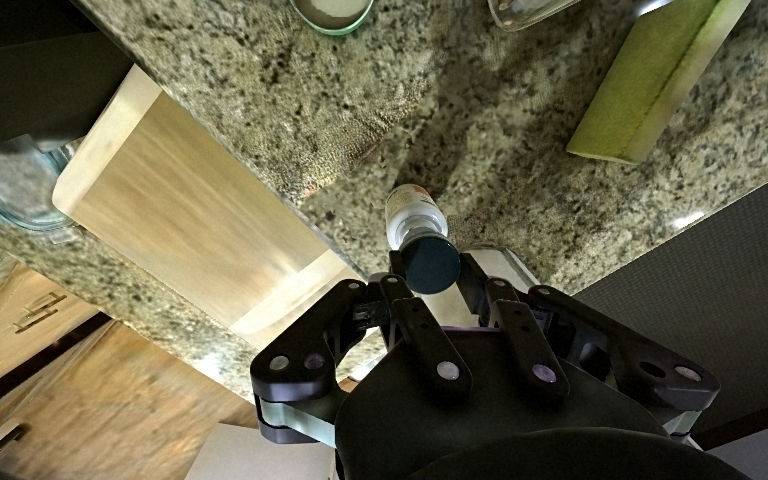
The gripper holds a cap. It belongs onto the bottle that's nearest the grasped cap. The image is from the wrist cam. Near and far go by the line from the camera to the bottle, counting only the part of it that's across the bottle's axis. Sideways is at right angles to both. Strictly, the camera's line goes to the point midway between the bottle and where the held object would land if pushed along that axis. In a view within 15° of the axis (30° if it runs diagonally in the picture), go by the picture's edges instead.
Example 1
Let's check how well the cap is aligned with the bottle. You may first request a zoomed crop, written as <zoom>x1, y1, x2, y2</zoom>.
<zoom>370, 200, 470, 300</zoom>
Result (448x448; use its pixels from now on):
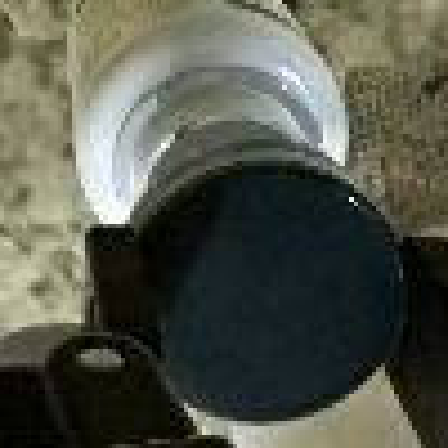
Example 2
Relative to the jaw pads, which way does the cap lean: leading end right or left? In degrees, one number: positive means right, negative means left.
2
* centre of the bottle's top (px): (230, 201)
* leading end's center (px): (251, 265)
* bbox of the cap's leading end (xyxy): [117, 137, 387, 383]
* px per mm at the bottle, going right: 6.0
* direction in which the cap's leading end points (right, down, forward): [0.02, -0.34, 0.94]
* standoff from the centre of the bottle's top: 22.3 mm
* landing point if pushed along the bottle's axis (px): (230, 202)
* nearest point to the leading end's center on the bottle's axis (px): (251, 264)
